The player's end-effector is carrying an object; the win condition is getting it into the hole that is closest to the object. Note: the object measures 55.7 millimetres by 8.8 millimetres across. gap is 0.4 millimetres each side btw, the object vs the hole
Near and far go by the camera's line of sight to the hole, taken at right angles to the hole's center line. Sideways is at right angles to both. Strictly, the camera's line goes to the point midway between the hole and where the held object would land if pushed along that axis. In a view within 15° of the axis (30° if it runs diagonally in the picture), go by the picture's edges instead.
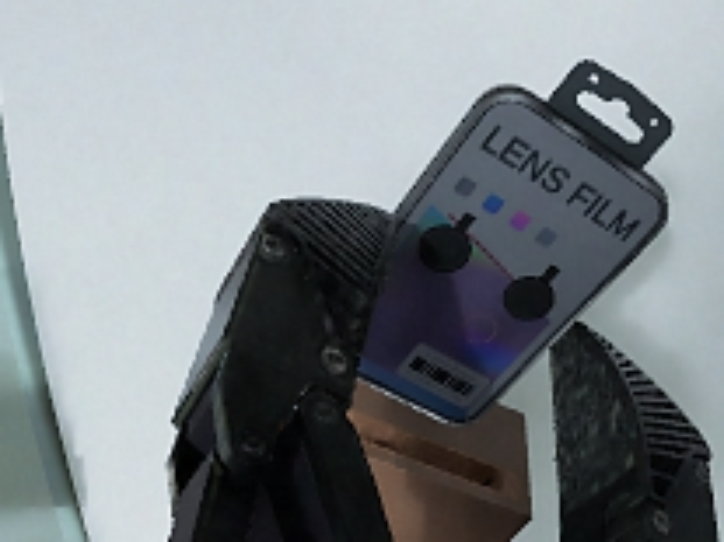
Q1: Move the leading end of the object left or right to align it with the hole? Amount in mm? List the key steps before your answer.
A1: Leading end at (386, 386), hole at (423, 451)
Gap along the axis ≈ 16.4 mm
Pushed straight in, it lands at (362, 421)
Its miss has a component of 66.7 px left
Scale that way ≈ 3.33 px/mm
Offset = 66.7 / 3.33 = 20.0 mm
Answer: 20.0 mm right

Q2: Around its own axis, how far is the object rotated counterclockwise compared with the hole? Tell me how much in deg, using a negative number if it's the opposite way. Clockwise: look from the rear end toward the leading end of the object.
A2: -1

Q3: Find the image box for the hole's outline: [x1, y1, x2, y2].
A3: [335, 406, 502, 493]

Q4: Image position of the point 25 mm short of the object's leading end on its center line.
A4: (434, 328)

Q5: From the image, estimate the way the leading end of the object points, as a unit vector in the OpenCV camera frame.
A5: [-0.53, 0.63, 0.57]

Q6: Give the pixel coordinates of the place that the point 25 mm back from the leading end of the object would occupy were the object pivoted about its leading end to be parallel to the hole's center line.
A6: (426, 325)
